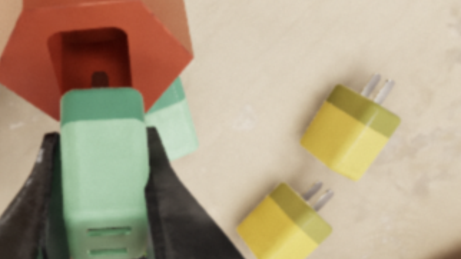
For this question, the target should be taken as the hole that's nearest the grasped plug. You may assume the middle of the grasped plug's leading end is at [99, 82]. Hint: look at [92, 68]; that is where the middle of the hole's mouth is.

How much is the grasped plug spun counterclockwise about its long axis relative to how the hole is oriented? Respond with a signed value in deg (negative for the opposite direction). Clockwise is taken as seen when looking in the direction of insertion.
-6

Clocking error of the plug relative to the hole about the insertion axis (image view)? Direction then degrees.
CW 6 deg

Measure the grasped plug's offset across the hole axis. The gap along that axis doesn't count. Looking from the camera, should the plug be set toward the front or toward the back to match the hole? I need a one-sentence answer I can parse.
It should be set toward the front.

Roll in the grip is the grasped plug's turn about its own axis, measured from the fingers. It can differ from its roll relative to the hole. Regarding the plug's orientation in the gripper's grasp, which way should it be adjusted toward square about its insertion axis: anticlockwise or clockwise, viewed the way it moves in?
Anticlockwise

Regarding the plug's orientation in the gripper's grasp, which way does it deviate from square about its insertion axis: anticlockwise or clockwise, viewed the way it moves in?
Clockwise
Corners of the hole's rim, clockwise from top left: [43, 33], [126, 25], [133, 99], [63, 105]
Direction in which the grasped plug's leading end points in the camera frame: [-0.08, -0.84, 0.53]
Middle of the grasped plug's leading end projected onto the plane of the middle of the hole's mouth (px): [98, 74]
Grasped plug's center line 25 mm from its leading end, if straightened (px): [102, 140]
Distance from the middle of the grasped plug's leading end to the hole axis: 4 mm
